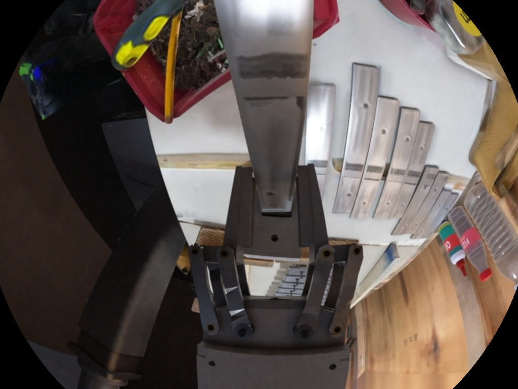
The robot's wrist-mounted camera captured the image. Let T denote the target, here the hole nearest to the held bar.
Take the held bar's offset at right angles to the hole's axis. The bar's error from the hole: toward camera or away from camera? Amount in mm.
Away from camera, 3.5 mm.
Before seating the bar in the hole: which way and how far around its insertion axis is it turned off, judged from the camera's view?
counterclockwise 5°
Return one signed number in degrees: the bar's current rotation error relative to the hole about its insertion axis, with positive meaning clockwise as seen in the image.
-5
